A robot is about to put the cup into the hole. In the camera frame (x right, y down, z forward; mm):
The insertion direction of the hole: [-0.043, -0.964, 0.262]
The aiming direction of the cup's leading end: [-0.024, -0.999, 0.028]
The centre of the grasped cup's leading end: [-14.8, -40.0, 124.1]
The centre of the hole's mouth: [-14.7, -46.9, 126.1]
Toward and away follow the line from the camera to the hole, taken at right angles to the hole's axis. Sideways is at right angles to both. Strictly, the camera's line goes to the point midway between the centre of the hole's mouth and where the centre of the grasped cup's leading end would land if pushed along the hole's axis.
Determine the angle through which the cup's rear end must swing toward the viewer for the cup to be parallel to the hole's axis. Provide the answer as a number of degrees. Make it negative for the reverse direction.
14
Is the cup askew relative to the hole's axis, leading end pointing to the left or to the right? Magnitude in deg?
0°
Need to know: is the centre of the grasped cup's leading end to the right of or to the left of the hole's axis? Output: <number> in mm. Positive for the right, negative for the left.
-0.4
